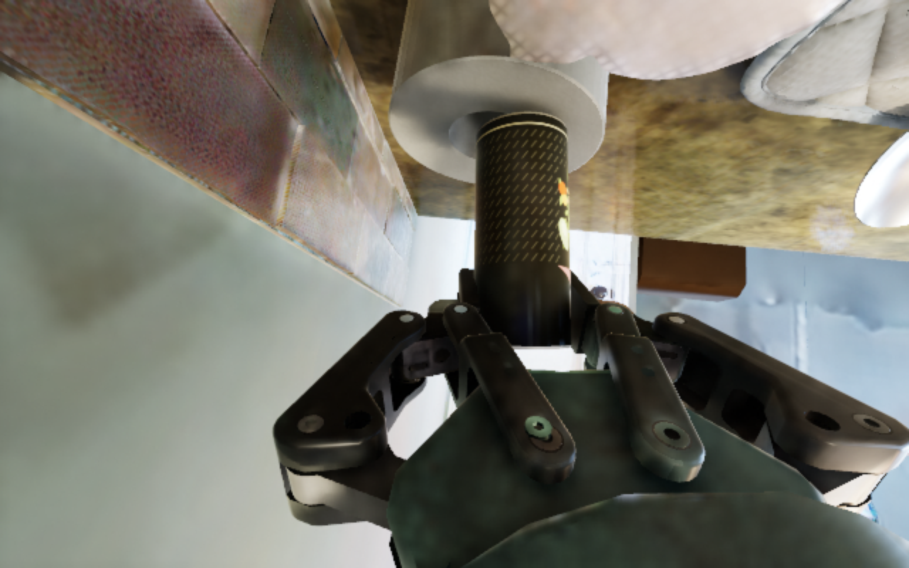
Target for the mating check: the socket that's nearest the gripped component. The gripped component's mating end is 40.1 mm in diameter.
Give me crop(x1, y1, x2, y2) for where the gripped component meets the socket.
crop(350, 0, 730, 380)
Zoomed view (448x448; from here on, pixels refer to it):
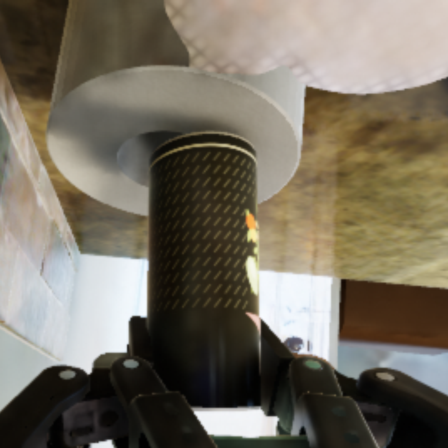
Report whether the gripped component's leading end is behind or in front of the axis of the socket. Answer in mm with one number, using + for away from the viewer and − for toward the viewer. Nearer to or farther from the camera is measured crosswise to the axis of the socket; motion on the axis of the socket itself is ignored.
-8.9
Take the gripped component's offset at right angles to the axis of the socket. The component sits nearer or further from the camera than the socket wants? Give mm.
Nearer, 8.9 mm.
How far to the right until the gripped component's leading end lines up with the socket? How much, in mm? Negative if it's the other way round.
-12.4
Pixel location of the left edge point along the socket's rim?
[116, 160]
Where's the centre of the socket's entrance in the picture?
[168, 164]
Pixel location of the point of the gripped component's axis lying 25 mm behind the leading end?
[202, 225]
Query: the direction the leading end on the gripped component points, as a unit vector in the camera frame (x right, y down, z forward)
[0.01, -0.99, 0.11]
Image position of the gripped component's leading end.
[201, 160]
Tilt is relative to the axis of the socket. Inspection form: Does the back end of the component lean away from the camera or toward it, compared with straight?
The back end leans 4° away from the camera.
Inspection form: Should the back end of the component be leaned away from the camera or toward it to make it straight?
The back end should be leaned 4° toward the camera.
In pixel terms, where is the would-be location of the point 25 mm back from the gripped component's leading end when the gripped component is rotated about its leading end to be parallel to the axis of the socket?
[194, 222]
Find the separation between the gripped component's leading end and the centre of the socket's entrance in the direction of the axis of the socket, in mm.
2.9
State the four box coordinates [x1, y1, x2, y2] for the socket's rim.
[116, 131, 221, 191]
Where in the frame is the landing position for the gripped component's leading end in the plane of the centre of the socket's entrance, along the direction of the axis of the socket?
[202, 153]
